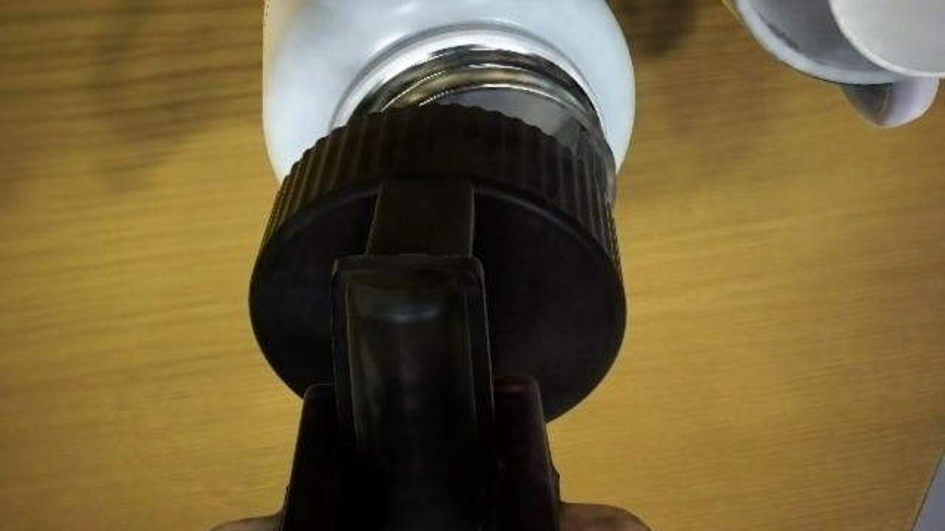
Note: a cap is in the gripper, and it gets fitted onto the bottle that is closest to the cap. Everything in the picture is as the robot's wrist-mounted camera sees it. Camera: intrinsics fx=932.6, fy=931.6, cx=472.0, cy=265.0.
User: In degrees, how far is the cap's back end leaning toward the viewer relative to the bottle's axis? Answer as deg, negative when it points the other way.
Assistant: -2

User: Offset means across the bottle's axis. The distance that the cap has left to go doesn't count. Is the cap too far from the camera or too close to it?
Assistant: Too close to the camera, by 3 mm.

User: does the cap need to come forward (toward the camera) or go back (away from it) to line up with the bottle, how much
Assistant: back, 3 mm

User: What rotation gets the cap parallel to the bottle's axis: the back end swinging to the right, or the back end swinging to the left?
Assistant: Right
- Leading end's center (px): [443, 248]
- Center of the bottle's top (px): [483, 208]
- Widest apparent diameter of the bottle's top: 277 px
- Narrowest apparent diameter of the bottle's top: 228 px
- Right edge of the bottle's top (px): [618, 171]
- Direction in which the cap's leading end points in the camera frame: [0.02, -0.66, 0.75]
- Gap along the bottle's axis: 14 mm
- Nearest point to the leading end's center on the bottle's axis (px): [495, 246]
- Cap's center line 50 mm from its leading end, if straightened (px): [487, 433]
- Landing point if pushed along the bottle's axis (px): [434, 210]
